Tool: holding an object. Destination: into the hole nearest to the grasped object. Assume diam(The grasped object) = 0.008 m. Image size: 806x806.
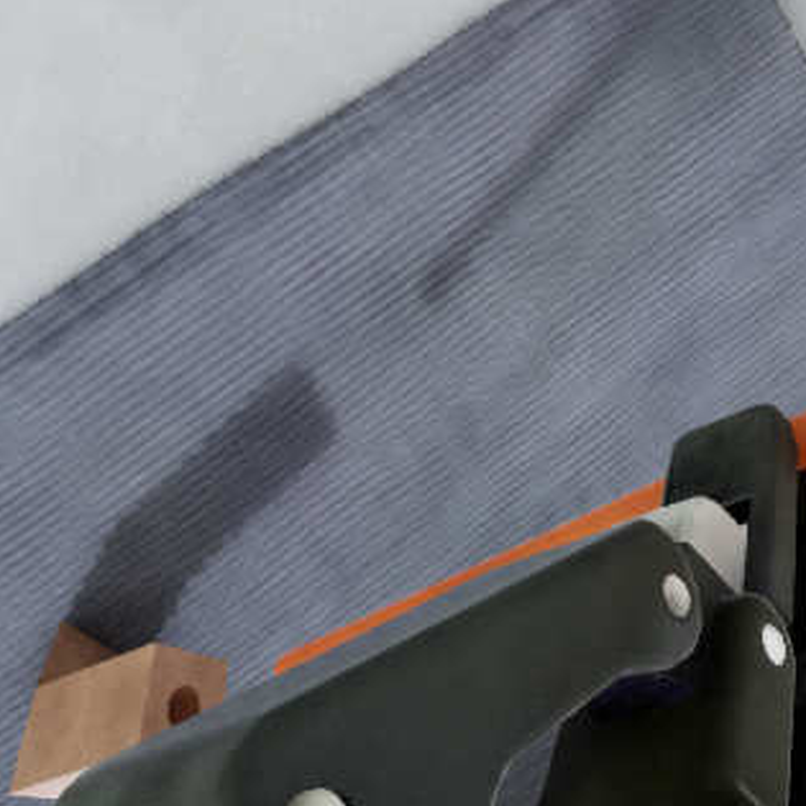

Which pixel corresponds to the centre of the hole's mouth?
x=184, y=708
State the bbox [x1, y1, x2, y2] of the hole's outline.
[167, 685, 200, 732]
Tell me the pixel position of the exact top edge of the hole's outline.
x=181, y=685
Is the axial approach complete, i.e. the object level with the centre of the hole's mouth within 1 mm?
no
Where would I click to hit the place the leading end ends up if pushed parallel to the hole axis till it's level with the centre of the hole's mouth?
x=184, y=709
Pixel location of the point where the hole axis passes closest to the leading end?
x=288, y=672
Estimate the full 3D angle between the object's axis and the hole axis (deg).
10.6
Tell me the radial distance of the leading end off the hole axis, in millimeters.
0.3
